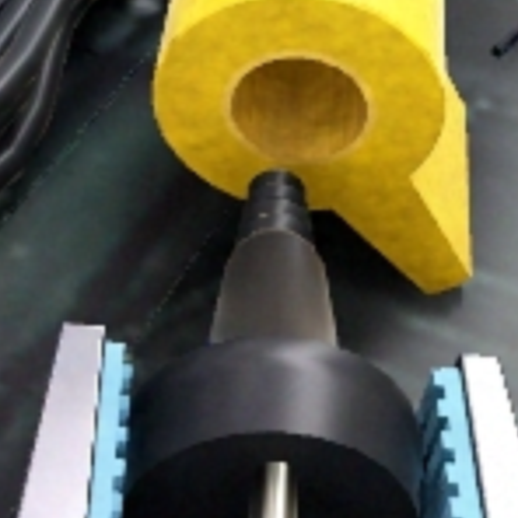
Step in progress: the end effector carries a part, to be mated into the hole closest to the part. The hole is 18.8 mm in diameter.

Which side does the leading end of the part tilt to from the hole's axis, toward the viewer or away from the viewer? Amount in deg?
Away, 10 deg

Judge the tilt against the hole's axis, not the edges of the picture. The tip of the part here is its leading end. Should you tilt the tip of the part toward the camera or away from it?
toward

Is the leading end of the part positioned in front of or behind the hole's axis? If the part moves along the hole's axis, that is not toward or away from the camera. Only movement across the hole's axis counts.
Behind

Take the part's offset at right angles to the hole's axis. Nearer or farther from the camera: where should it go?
nearer
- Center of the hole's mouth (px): (299, 110)
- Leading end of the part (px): (276, 181)
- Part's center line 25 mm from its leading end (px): (274, 294)
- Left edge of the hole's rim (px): (230, 103)
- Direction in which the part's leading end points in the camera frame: [-0.04, -0.57, 0.82]
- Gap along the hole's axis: 2.4 mm
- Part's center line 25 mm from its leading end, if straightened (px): (262, 317)
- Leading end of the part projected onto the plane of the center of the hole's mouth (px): (278, 169)
